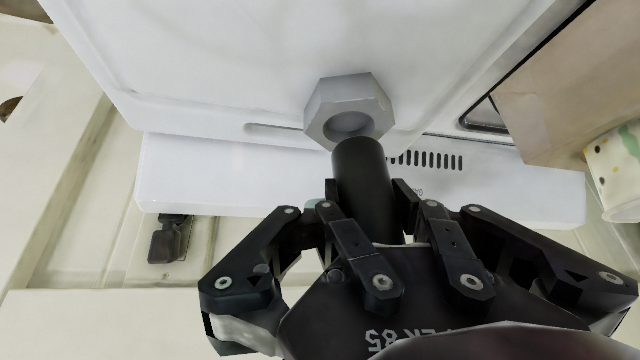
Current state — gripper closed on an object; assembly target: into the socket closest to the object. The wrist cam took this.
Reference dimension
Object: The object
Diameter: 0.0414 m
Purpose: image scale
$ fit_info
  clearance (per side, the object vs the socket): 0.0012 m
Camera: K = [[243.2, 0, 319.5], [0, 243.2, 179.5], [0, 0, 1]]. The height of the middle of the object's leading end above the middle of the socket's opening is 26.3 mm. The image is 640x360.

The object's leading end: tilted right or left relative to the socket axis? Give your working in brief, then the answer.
Leading end at (356, 155)
50 mm back along its center line: (365, 208)
If it were straight, that would be at (363, 217)
The difference has a component of 2.8 px right
At about 1.51 px/mm, that's 2.8 / 1.51 = 1.9 mm
Its rear end leans asin(1.9 / 50) = 2° that way, so its leading end points left
So: left
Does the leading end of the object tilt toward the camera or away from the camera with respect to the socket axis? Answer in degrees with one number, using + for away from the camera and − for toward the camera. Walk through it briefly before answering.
If it were straight, the object would be seen about 59° from end-on
It's seen about 44° from end-on
Its rear end leans 59 - 44 = 15° toward the camera, so its leading end points away from the camera
So: 15
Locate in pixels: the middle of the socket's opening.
(348, 129)
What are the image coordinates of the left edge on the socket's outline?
(322, 132)
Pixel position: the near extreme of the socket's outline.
(346, 111)
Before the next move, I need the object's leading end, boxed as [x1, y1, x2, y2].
[331, 134, 383, 173]
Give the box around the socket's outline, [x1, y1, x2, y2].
[322, 111, 375, 143]
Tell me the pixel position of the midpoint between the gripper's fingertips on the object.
(361, 190)
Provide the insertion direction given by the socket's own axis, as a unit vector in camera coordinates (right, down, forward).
[-0.02, -0.90, 0.43]
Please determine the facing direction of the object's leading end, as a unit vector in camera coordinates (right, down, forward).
[-0.01, -0.75, 0.66]
